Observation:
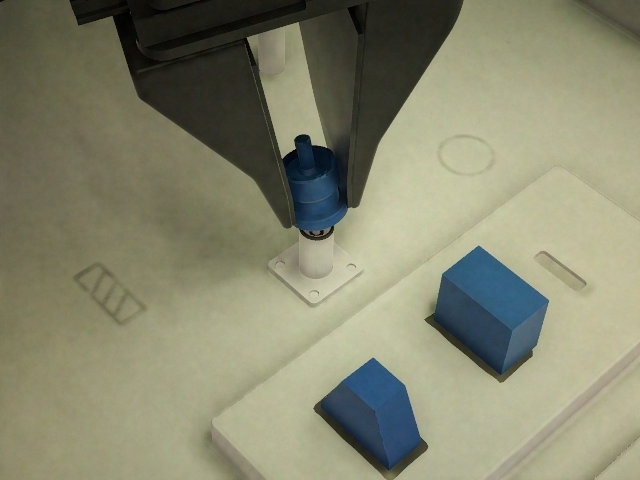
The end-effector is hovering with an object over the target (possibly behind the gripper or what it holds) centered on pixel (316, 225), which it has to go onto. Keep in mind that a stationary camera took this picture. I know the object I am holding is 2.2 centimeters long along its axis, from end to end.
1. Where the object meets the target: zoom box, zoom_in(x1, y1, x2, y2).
zoom_in(230, 140, 390, 300)
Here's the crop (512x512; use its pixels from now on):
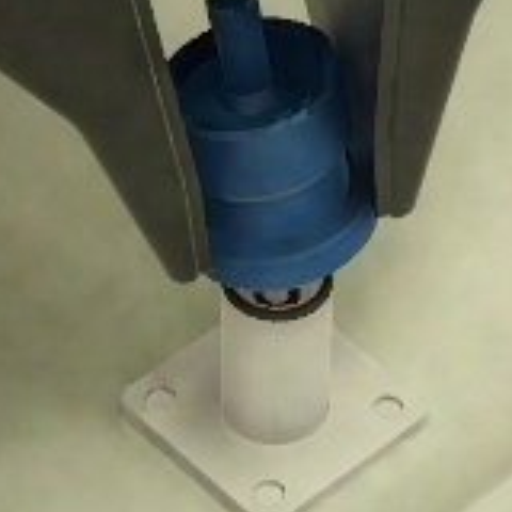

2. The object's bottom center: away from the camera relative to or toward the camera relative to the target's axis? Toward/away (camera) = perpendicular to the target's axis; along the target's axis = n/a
away

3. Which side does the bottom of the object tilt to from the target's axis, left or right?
right

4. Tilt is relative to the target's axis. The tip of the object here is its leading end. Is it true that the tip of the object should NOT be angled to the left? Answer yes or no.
no

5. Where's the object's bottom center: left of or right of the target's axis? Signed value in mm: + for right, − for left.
0.3

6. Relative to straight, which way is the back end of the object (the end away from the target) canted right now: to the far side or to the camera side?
Far side

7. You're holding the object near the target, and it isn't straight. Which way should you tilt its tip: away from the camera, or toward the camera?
away

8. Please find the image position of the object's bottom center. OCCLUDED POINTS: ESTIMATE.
[281, 228]

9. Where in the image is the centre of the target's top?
[277, 274]

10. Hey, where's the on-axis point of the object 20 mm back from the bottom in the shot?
[235, 20]

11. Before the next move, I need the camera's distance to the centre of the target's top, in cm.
29.0 cm

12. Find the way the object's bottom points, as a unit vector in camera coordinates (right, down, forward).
[0.16, 0.72, 0.68]

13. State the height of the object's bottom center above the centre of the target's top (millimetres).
3.1 mm
